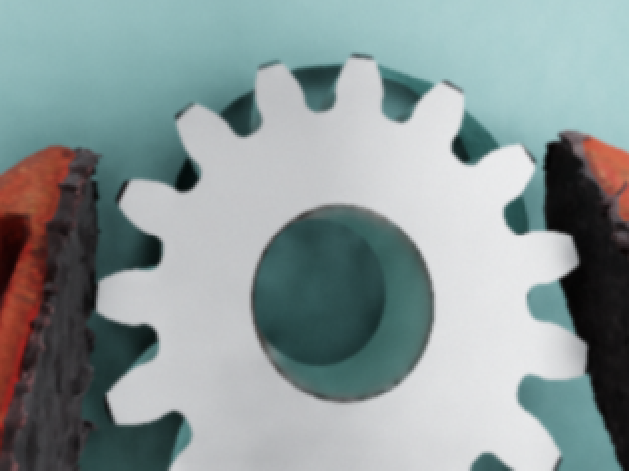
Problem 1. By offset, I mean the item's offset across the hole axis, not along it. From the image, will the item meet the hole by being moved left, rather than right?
No
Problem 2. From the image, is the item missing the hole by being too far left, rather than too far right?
Yes
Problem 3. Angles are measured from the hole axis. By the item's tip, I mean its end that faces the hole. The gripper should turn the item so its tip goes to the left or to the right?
So the tip goes to the left.
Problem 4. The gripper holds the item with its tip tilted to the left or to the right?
The tip is tilted to the right.
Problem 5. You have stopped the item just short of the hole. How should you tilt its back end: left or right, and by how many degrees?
Right, 3.3°
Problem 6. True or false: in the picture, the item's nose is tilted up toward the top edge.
False
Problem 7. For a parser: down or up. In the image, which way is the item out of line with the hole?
down
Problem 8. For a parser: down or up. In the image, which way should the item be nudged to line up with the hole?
up
